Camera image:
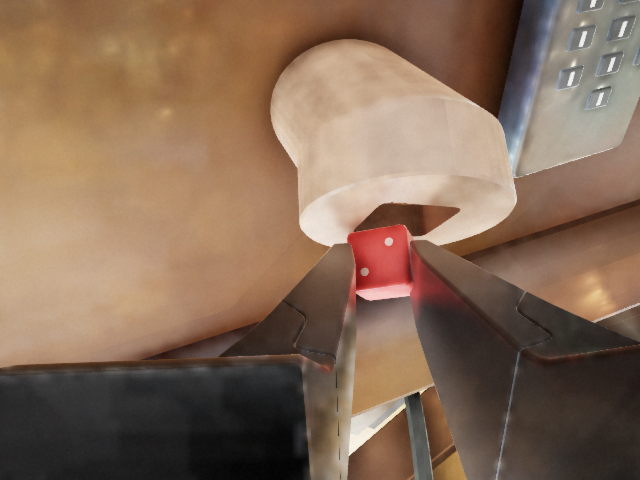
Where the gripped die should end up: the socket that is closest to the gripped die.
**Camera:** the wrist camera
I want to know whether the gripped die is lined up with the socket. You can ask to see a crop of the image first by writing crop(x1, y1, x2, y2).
crop(310, 150, 530, 370)
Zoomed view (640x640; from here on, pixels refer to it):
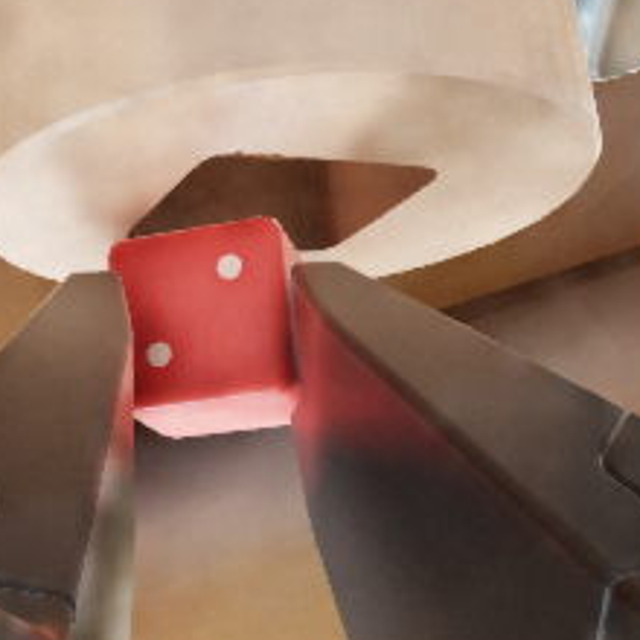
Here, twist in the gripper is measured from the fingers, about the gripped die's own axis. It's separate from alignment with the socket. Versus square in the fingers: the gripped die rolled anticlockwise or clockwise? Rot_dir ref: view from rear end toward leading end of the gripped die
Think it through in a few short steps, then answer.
Across its leading end, its midline runs from [126, 261] to [294, 234]
Square in the fingers, that would run from [122, 253] to [294, 243]
So it's rolled about 19° anticlockwise
Final answer: anticlockwise
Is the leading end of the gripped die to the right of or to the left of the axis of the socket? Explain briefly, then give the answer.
Leading end at [208, 248], socket at [275, 207]
Gap along the axis ≈ 0.7 mm
Pushed straight in, it lands at [207, 240]
Its miss has a component of 70.5 px to the left
Scale that way ≈ 12.74 px/mm
Offset = 70.5 / 12.74 = 5.5 mm
Final answer: left
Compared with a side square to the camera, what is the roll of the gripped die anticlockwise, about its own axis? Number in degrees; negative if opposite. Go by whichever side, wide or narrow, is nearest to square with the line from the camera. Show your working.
Across its leading end, its midline runs from [126, 261] to [294, 234]
Square to the camera, that would run from [123, 256] to [295, 240]
So it's rolled about 12° anticlockwise
Final answer: 12
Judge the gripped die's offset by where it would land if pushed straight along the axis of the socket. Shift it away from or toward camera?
Toward
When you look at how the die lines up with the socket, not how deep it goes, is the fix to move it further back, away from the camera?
No
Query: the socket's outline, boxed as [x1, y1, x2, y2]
[117, 150, 453, 253]
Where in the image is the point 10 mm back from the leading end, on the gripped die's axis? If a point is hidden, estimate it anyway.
[220, 367]
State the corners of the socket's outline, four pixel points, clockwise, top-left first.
[117, 242], [211, 150], [453, 168], [326, 253]
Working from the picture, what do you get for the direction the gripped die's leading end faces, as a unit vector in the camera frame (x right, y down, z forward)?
[-0.05, -0.95, 0.31]
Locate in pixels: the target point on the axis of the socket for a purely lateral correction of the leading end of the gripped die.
[276, 216]
